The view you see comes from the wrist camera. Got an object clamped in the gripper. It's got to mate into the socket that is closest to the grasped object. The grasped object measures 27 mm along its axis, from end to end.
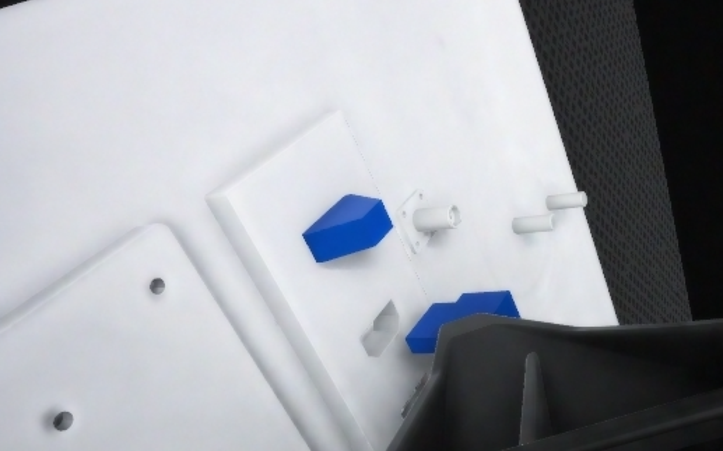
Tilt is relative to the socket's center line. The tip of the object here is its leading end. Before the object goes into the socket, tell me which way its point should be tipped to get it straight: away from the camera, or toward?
Toward
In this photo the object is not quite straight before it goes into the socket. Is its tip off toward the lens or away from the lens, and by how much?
Away from the lens, 3°
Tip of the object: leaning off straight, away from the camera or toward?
Away
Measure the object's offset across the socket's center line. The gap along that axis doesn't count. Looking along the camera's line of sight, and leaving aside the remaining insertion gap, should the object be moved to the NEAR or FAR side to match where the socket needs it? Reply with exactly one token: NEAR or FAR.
NEAR
